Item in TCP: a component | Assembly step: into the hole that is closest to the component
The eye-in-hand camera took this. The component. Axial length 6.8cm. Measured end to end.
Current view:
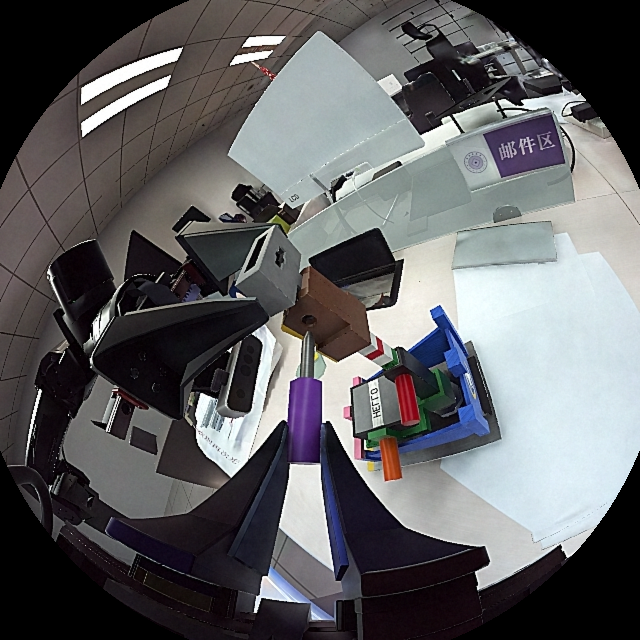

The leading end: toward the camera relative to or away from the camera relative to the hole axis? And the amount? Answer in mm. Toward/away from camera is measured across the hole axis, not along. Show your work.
Leading end at [308, 332], hole at [308, 320]
Gap along the axis ≈ 2.8 mm
Pushed straight in, it lands at [309, 328]
Its miss has a component of 8.1 px away from the camera
Scale that way ≈ 1.21 px/mm
Offset = 8.1 / 1.21 = 6.7 mm
=> 6.7 mm away

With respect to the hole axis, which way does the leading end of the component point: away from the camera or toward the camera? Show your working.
If it were straight, the component would be seen about 51° from end-on
It's seen about 54° from end-on
Its tail end leans 54 - 51 = 3° away from the camera, so its leading end points toward the camera
=> toward

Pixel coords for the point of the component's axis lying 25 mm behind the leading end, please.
[306, 374]

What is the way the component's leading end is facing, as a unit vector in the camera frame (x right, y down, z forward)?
[0.01, -0.78, 0.63]

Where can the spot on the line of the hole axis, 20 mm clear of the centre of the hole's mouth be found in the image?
[306, 351]

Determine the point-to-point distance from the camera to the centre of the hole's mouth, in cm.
12.6 cm

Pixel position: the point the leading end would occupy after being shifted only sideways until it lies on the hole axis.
[308, 324]

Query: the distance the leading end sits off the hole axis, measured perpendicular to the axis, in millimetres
6.7
